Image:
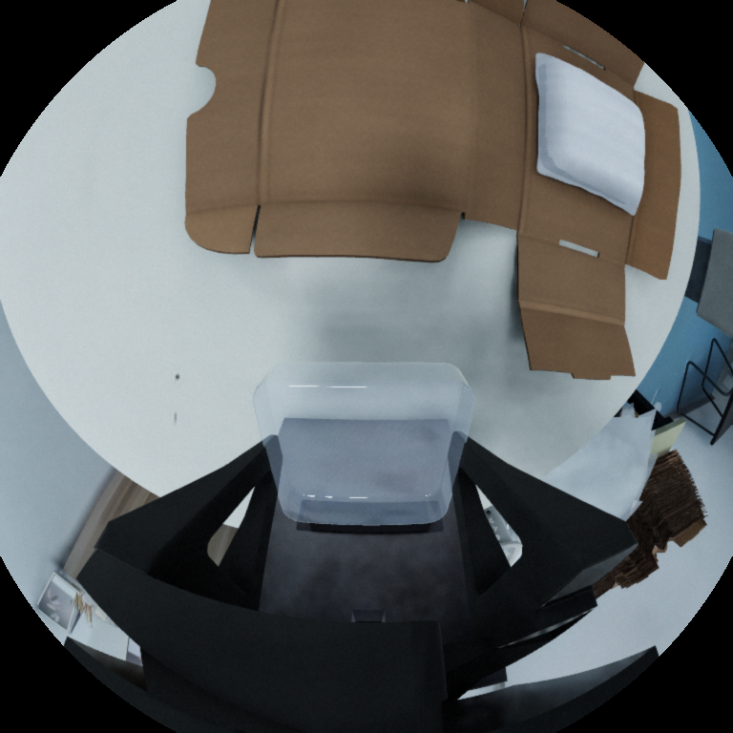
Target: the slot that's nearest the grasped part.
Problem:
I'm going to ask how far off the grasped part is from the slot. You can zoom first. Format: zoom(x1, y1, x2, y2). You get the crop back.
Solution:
zoom(200, 340, 510, 650)
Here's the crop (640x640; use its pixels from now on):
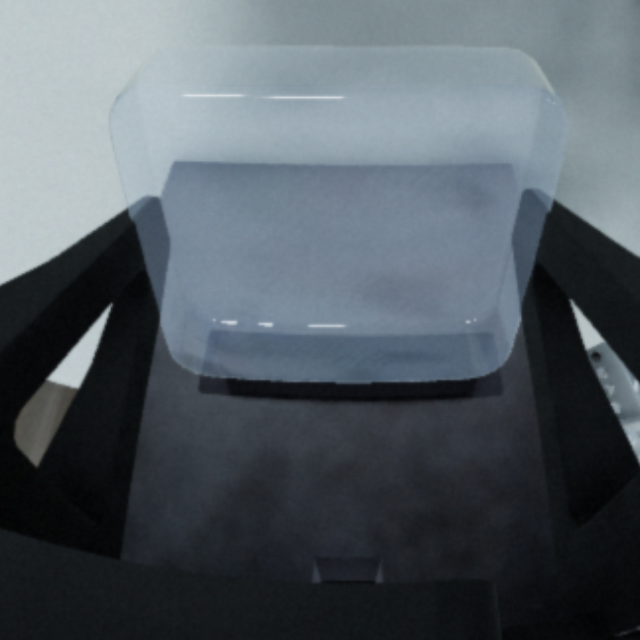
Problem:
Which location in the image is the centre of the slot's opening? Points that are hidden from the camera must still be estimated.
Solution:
(351, 367)
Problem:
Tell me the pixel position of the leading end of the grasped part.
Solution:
(339, 355)
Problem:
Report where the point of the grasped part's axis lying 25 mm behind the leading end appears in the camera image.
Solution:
(339, 281)
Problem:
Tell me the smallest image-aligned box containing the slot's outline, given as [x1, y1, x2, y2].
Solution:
[197, 329, 504, 395]
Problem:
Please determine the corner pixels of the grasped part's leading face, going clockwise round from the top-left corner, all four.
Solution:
(204, 322), (476, 324), (488, 379), (191, 376)
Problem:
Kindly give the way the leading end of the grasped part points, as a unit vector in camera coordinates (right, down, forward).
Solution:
[0.00, 0.91, 0.41]
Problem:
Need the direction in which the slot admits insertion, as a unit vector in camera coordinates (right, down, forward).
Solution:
[0.01, 0.86, 0.50]
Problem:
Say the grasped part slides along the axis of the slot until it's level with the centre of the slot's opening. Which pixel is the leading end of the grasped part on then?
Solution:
(340, 386)
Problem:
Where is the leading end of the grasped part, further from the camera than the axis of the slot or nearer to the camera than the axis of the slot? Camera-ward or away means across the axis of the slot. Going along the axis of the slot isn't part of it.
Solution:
nearer
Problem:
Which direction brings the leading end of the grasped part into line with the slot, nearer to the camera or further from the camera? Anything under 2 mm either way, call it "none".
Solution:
further
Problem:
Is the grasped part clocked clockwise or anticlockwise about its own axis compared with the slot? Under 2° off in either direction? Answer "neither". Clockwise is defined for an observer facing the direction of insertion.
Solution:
neither
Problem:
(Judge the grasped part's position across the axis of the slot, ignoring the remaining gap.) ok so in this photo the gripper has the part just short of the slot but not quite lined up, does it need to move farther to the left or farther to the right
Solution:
farther to the right
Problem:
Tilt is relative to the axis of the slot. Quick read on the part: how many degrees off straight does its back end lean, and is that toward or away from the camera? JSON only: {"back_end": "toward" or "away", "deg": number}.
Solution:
{"back_end": "away", "deg": 6}
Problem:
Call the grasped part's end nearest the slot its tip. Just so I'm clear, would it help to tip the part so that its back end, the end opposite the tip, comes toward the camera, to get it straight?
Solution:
Yes
